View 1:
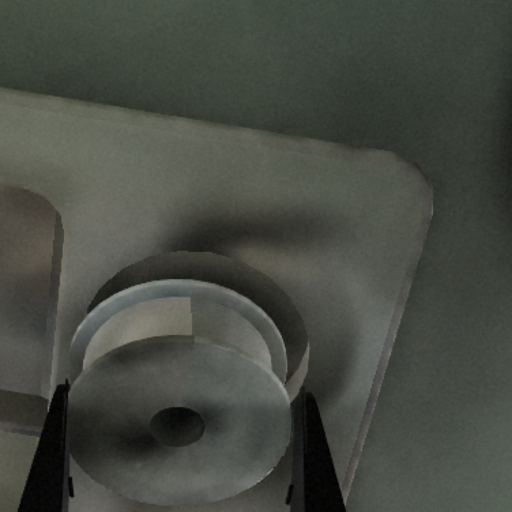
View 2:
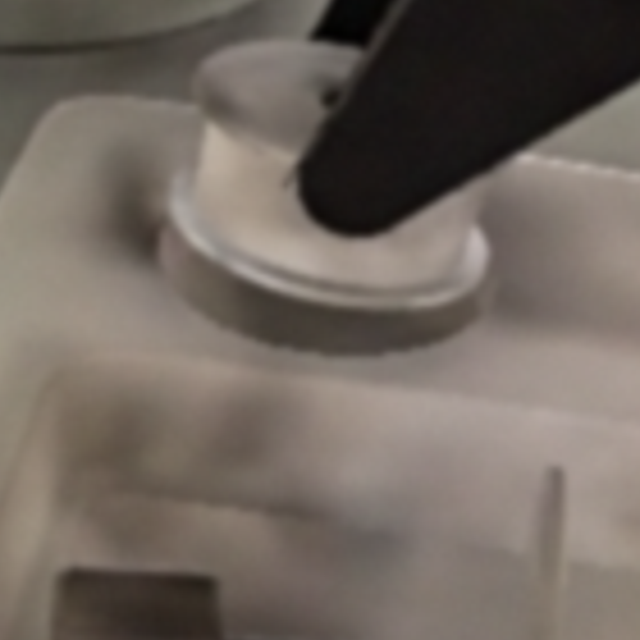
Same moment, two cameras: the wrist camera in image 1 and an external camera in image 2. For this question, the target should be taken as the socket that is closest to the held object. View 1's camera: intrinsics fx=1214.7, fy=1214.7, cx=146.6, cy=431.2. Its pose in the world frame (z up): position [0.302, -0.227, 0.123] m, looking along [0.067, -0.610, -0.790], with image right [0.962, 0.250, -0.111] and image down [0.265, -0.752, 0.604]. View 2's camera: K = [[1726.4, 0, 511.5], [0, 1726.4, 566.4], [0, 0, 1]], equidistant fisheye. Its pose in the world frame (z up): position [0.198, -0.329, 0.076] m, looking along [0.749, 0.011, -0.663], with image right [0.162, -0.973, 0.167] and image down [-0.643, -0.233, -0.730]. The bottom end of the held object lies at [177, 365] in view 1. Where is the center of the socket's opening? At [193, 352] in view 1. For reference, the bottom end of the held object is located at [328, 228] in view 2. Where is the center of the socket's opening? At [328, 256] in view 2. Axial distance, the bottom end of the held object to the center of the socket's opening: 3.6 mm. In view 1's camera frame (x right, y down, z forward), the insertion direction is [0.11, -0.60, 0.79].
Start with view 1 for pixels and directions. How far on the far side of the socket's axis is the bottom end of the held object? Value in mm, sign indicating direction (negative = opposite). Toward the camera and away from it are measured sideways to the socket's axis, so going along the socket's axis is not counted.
-0.3
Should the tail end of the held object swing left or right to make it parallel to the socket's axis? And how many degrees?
Left, 6.0°
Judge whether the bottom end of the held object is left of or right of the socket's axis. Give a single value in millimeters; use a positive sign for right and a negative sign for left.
-1.6
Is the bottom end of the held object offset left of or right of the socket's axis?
Left
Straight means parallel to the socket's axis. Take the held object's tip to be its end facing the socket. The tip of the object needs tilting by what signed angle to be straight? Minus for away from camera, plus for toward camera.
-5.9°
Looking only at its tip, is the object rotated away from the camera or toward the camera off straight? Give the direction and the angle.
Toward the camera, 5.9°
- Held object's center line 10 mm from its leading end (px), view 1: [177, 424]
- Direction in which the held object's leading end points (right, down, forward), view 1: [0.02, -0.69, 0.72]
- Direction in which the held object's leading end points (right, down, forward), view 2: [-0.27, 0.78, 0.57]
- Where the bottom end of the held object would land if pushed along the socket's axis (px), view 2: [323, 266]
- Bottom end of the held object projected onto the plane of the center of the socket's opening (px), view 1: [179, 348]
